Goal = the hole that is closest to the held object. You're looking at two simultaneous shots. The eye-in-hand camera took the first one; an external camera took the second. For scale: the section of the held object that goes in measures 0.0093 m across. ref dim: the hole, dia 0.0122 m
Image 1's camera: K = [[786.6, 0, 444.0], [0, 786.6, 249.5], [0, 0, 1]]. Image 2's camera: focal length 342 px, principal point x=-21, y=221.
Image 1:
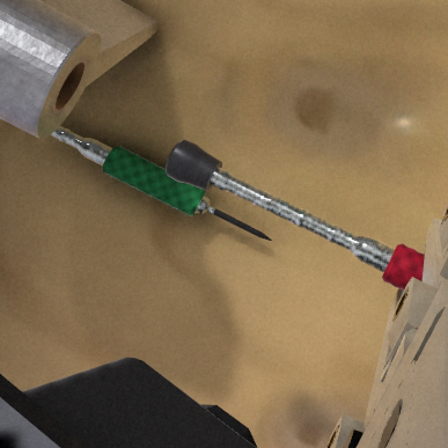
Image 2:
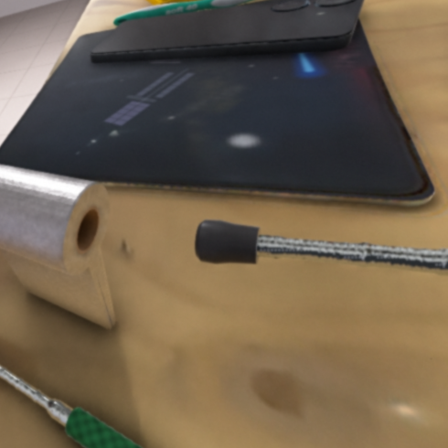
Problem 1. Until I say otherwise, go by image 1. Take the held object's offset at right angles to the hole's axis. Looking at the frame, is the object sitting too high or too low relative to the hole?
Too low

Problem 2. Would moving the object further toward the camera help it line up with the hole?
No

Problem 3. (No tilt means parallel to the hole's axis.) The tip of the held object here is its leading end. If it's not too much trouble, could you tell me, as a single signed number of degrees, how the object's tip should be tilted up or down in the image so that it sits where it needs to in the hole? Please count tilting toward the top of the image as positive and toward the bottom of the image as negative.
+2°

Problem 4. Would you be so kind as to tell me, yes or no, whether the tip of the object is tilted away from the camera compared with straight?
Yes

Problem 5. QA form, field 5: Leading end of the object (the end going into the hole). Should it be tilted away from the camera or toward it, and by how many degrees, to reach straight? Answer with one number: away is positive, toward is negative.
-11°
